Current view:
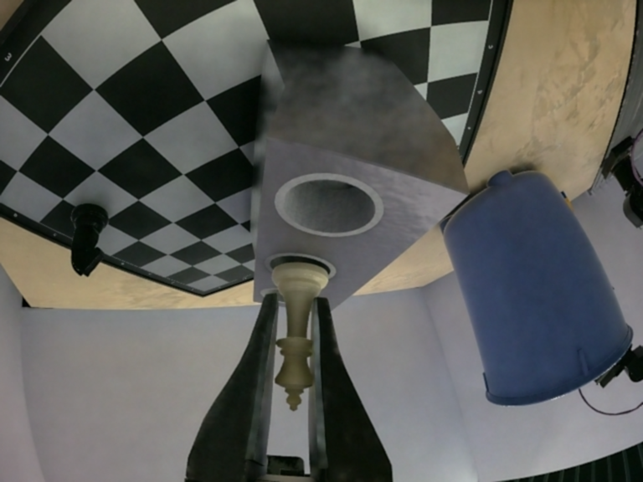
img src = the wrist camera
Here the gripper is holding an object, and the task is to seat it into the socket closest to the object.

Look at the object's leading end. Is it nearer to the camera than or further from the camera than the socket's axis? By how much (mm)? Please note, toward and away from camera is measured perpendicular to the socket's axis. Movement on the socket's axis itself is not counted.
nearer, 0.4 mm
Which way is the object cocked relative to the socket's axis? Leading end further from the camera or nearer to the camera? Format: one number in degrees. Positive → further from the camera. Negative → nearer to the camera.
2
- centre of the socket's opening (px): (300, 268)
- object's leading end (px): (300, 273)
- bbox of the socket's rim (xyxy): [269, 255, 330, 279]
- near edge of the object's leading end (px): (301, 262)
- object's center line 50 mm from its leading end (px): (294, 383)
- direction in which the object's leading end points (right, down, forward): [0.02, -0.87, 0.49]
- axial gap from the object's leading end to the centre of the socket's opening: 2.6 mm
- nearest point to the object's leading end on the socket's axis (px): (299, 274)
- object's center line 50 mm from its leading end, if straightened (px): (286, 383)
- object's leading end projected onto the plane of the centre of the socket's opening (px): (300, 268)
